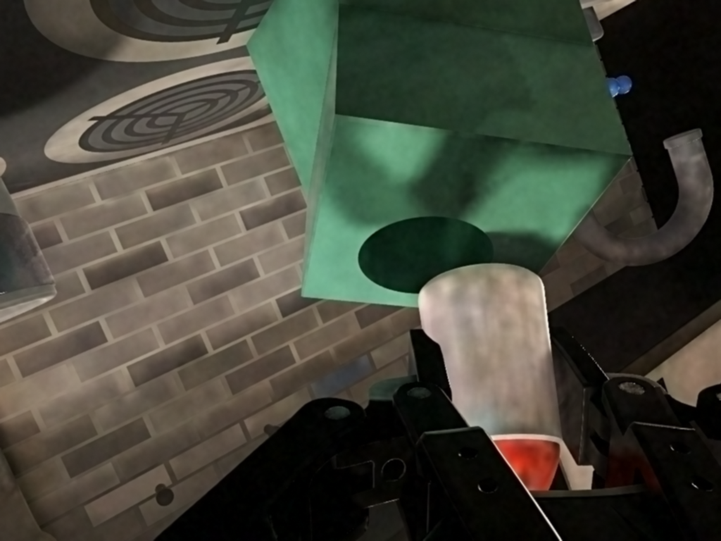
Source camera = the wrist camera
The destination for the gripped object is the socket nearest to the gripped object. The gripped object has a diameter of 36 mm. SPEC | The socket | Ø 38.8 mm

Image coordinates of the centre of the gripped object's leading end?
[478, 288]
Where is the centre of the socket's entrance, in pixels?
[425, 258]
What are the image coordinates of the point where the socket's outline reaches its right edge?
[493, 251]
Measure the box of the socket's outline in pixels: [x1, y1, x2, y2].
[358, 216, 493, 293]
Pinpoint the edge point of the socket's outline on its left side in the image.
[359, 265]
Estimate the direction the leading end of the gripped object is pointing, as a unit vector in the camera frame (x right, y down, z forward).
[-0.03, -0.89, 0.45]
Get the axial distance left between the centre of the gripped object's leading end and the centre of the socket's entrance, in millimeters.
5.9 mm
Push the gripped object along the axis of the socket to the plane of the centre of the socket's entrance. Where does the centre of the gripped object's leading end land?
[476, 271]
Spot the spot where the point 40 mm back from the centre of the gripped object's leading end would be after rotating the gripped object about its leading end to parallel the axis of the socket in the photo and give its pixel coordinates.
[496, 421]
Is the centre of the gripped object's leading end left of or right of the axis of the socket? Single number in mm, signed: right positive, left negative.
14.5
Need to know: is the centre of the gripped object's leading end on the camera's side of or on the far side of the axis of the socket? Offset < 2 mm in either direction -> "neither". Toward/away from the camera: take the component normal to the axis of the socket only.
Far side
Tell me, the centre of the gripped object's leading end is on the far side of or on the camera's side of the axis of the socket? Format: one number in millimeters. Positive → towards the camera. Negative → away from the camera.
-9.4
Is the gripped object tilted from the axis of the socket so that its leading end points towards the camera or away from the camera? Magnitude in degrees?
Towards, 7°
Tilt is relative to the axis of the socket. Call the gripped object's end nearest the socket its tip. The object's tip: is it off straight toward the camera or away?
Toward, by 7°.
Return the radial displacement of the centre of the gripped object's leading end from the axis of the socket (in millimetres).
17.3 mm
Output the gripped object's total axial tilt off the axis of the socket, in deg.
7°
